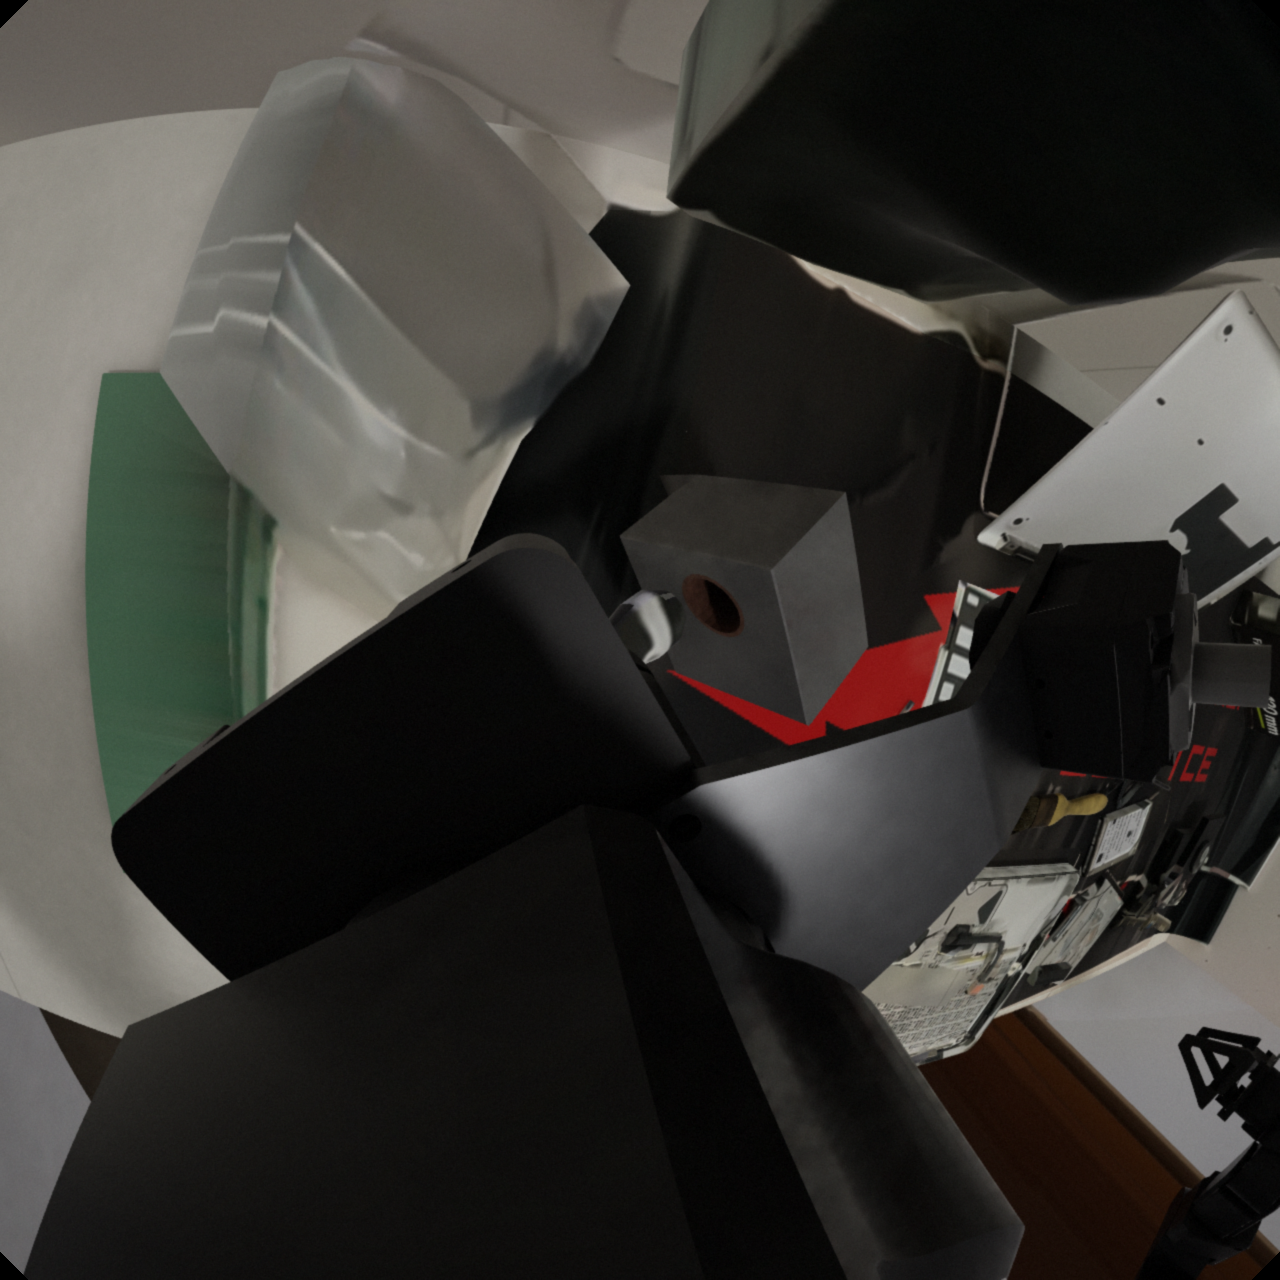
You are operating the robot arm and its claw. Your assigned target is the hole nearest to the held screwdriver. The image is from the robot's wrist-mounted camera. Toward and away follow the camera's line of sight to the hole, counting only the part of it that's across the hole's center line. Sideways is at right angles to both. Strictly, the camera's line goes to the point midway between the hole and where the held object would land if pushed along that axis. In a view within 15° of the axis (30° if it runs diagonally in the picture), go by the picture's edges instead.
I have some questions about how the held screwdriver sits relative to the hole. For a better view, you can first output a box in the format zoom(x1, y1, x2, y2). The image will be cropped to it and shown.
zoom(600, 500, 790, 690)
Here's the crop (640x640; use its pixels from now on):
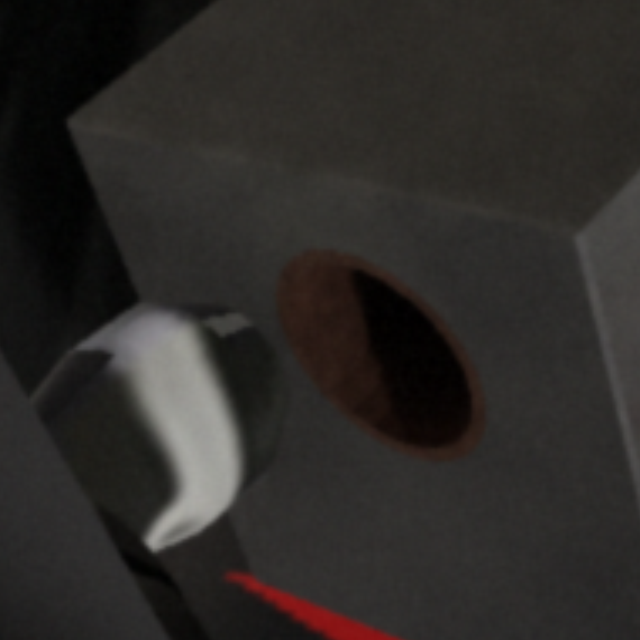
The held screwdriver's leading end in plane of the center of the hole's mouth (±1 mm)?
no
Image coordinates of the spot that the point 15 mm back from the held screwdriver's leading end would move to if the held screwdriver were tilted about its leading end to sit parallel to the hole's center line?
x=126, y=465
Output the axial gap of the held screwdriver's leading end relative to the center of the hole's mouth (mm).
12 mm
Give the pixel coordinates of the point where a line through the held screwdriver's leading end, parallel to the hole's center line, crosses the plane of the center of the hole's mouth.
x=315, y=288
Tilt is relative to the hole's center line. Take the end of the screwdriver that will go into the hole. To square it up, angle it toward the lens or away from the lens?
Toward the lens
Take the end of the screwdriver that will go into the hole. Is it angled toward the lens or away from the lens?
Away from the lens
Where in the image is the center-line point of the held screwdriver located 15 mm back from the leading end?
x=123, y=450
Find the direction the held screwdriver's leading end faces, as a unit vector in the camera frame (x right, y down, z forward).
[0.68, -0.53, 0.50]
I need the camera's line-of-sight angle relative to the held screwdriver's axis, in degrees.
56.0 degrees
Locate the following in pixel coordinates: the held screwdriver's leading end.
x=232, y=365
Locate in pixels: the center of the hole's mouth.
x=378, y=358
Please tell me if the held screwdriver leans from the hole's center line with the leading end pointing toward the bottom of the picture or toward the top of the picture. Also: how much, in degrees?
down, 4.4 degrees
